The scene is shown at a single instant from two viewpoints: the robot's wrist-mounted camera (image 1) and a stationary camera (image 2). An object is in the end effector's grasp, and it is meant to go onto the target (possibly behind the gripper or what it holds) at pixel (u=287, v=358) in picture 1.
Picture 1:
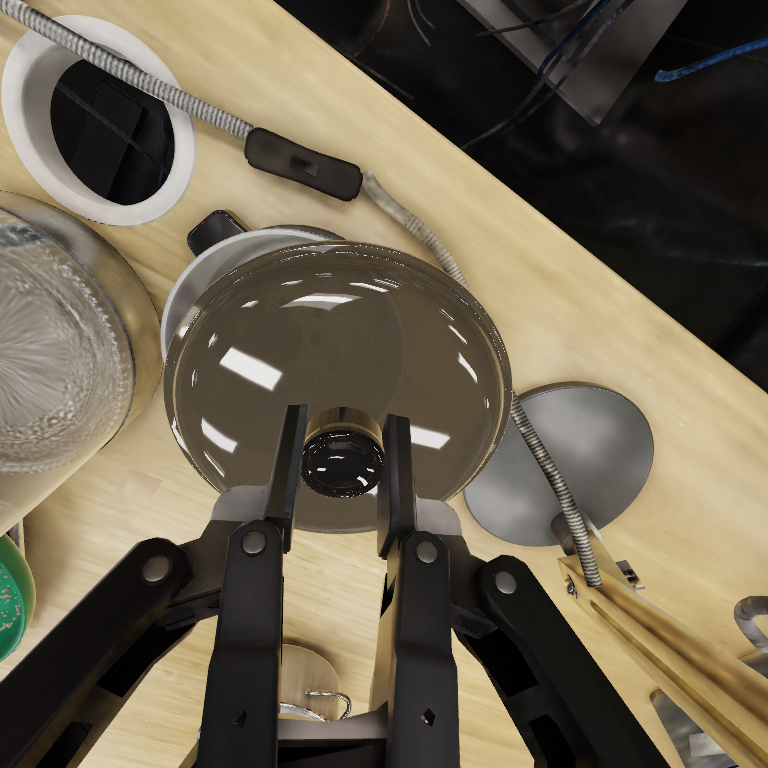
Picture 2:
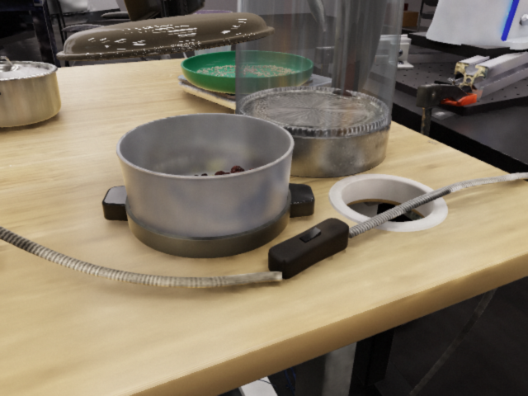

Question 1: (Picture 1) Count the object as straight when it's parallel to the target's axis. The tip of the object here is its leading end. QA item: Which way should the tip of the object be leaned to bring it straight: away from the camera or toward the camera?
The tip should be leaned 6.9° away from the camera.
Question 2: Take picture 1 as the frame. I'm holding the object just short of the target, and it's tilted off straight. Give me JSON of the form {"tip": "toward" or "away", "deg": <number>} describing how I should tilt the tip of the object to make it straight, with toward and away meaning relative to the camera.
{"tip": "away", "deg": 6.9}
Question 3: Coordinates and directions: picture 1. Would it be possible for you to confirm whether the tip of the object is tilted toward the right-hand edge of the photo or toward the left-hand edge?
It is tilted toward the left-hand edge.
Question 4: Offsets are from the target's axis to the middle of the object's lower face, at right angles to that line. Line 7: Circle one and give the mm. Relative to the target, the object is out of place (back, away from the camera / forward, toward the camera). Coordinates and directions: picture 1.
Forward, toward the camera, 11.5 mm
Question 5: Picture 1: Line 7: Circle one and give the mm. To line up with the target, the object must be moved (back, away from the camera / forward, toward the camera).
Back, away from the camera, 11.5 mm
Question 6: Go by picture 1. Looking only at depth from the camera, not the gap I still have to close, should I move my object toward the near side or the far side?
Toward the far side.
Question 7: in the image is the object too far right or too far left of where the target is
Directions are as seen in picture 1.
too far right
